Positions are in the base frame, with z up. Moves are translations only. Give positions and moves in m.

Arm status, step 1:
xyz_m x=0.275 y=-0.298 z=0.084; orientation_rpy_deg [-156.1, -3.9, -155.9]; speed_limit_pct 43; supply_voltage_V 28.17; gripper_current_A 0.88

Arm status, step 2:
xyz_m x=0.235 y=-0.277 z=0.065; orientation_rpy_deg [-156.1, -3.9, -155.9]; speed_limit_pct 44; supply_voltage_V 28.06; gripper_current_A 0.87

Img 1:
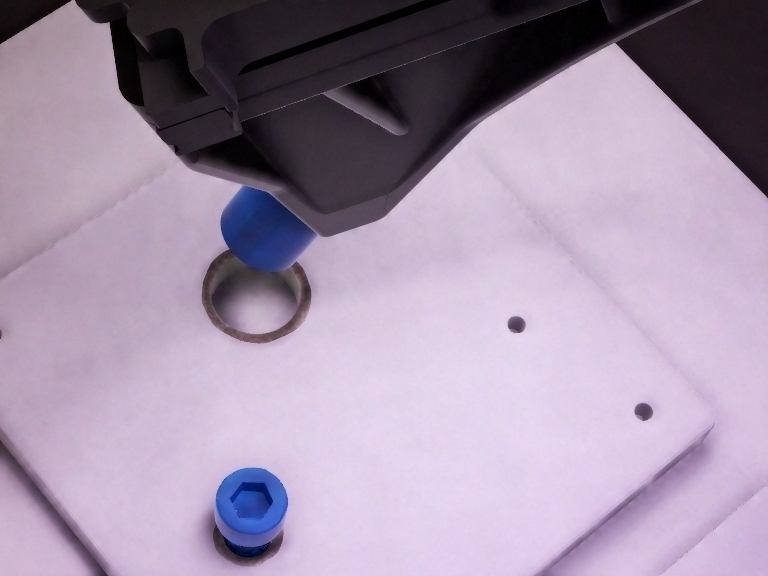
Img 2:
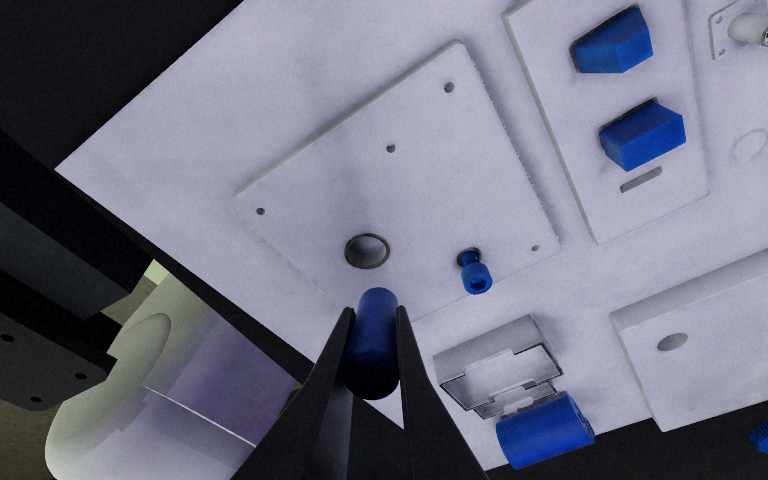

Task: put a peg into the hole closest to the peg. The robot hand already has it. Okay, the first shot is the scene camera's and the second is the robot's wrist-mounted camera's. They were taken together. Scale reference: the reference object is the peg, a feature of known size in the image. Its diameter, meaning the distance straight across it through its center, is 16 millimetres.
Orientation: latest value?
[-156.1, -3.9, -155.9]
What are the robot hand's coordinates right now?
x=0.235 y=-0.277 z=0.065
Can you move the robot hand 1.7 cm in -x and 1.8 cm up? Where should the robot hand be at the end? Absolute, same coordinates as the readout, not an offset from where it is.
x=0.218 y=-0.277 z=0.083
